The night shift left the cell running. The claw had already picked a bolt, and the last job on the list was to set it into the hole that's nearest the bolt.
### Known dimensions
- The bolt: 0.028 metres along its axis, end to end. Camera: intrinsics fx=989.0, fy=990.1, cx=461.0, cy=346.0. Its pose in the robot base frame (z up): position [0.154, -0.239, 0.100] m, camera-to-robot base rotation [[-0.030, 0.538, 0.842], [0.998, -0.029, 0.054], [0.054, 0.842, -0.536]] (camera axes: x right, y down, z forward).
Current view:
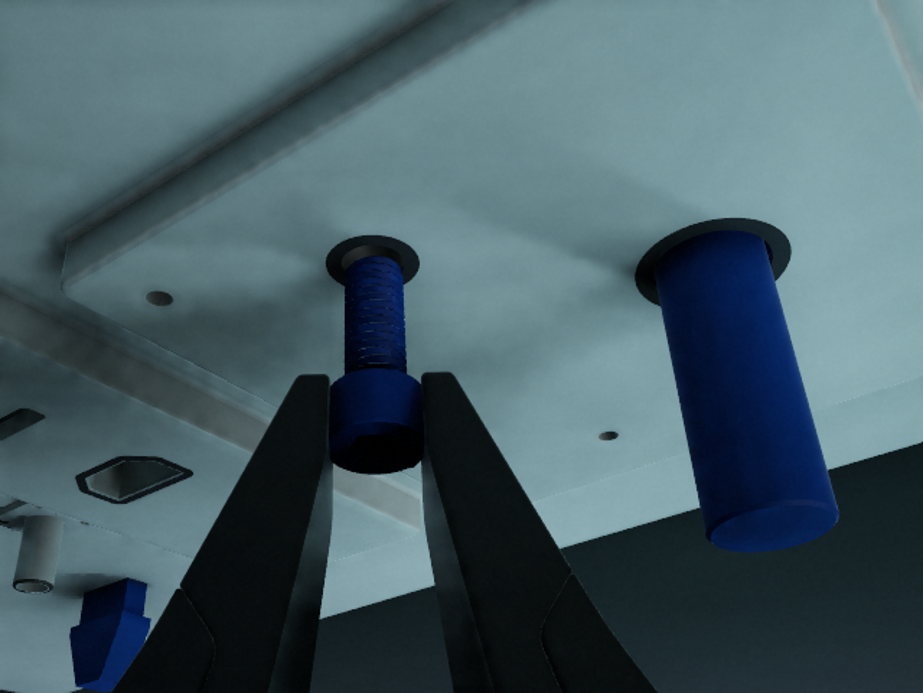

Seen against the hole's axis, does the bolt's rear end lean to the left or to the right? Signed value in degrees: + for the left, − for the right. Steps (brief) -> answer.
Leading end at (373, 275)
20 mm back along its center line: (376, 393)
If it were straight, that would be at (374, 400)
The difference has a component of 1.2 px to the right
At about 7.85 px/mm, that's 1.2 / 7.85 = 0.2 mm
Its rear end leans asin(0.2 / 20) = 1° that way, so its leading end points to the left
So: -1

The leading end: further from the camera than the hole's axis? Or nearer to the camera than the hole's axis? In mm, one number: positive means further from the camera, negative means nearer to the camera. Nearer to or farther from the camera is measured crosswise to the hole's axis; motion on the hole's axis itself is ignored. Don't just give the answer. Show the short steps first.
Leading end at (373, 275), hole at (372, 264)
Gap along the axis ≈ 1.7 mm
Pushed straight in, it lands at (373, 265)
Its miss has a component of 0.7 px further from the camera
Scale that way ≈ 4.34 px/mm
Offset = 0.7 / 4.34 = 0.2 mm
So: 0.2

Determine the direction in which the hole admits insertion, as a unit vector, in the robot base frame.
[0.00, 0.00, -1.00]

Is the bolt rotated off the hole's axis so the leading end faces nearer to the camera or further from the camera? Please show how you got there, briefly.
If it were straight, the bolt would be seen about 53° from end-on
It's seen about 49° from end-on
Its rear end leans 53 - 49 = 4° nearer to the camera, so its leading end points further from the camera
So: further

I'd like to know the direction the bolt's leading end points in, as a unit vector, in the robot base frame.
[0.08, -0.01, -1.00]

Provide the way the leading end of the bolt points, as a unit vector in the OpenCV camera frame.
[-0.07, -0.80, 0.60]

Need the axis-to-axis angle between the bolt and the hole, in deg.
5
